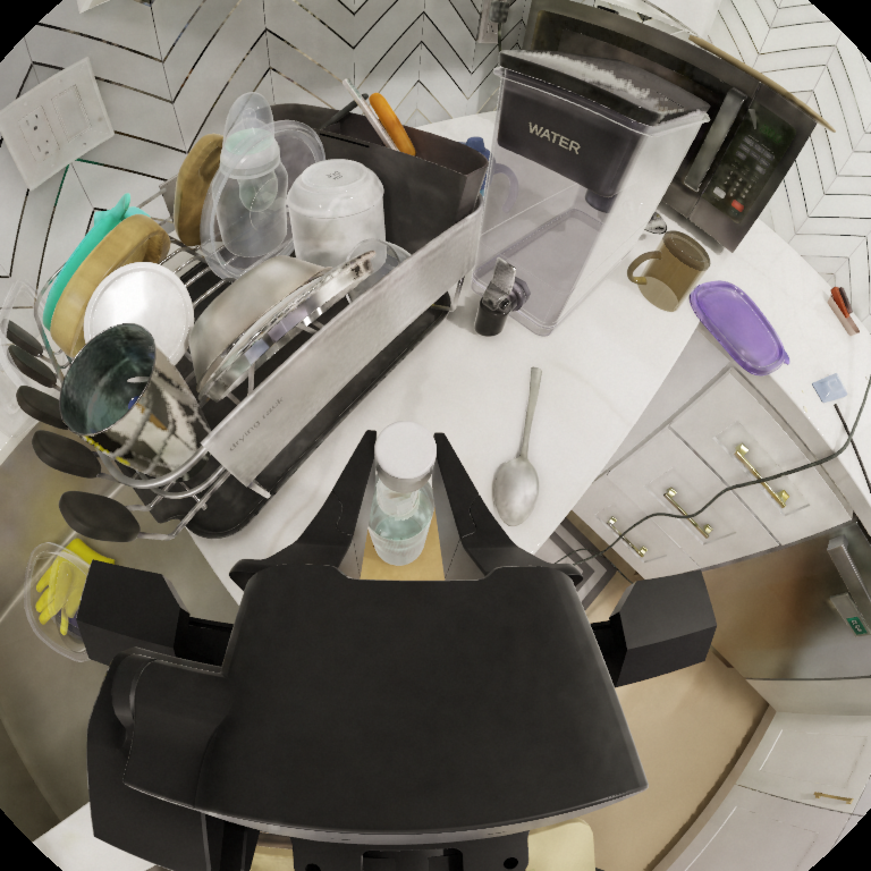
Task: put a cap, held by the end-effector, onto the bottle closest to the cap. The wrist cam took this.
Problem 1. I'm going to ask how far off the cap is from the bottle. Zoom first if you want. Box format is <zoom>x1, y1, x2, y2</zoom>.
<zoom>330, 410, 450, 530</zoom>
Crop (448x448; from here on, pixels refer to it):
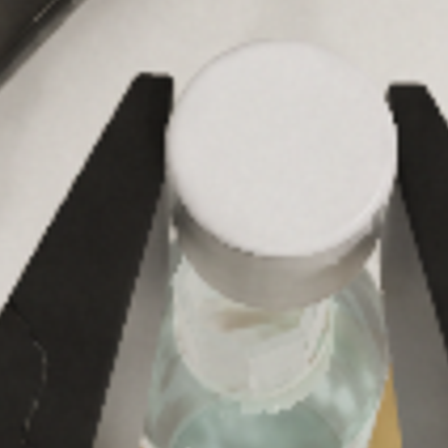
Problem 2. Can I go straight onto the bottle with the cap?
Not yet. Swing the cap's top 4° away from the camera, pivoting on its lower end. Move the cap 3.0 mm left and 5.0 mm towards the camera. Then guide it straight on.
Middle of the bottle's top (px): (250, 282)
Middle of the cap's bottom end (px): (277, 208)
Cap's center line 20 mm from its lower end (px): (281, 145)
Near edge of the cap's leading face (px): (277, 311)
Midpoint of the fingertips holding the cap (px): (262, 108)
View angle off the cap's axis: 17°
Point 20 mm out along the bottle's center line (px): (248, 221)
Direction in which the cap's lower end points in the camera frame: [-0.09, 0.37, 0.92]
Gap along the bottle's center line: 10.4 mm
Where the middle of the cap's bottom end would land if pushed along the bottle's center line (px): (276, 240)
